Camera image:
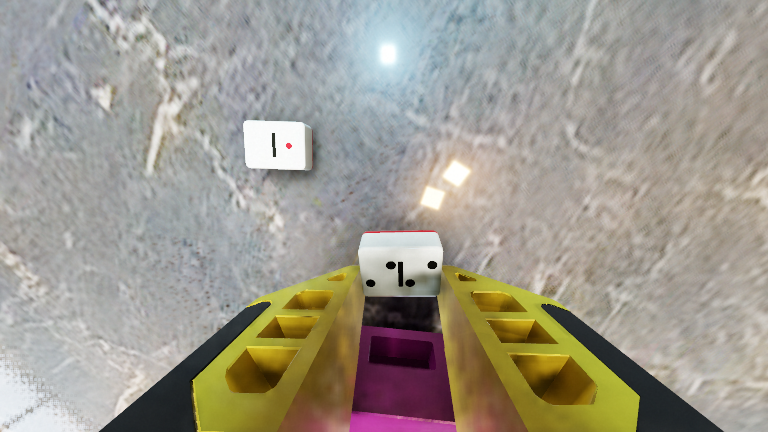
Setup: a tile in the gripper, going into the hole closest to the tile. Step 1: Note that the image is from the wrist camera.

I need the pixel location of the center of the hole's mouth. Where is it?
(401, 351)

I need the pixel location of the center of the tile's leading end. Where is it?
(400, 285)

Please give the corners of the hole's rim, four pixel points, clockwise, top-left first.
(370, 335), (432, 341), (436, 370), (367, 362)

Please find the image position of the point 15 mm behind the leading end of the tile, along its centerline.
(400, 254)

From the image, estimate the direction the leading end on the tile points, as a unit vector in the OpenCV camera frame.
[0.05, 0.91, 0.42]

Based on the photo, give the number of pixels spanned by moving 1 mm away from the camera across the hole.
2.0

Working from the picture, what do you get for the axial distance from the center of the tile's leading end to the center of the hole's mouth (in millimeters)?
36 mm

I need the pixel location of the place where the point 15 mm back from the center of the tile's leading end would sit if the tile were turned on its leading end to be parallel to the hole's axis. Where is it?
(405, 253)

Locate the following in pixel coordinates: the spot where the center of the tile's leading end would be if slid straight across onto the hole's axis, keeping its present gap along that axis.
(411, 287)

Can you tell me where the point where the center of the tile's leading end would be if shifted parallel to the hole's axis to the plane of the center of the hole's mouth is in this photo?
(392, 350)

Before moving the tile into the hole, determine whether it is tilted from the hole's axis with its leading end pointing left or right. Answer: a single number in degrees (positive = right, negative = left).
6.5

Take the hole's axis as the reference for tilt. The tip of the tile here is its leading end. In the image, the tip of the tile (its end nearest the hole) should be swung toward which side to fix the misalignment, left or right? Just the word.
left

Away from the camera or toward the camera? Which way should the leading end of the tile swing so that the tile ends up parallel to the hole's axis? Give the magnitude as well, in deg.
Toward, 3.5°

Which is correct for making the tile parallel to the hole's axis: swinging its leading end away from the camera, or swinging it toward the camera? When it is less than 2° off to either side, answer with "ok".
Toward

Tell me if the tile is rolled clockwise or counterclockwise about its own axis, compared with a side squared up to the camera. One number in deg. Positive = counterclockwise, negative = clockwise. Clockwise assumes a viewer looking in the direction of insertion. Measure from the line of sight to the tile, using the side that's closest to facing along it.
0.1

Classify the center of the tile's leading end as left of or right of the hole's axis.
Left

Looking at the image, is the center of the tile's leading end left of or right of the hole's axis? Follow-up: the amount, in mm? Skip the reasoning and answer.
Left, 4 mm

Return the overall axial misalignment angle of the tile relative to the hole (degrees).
7.4°
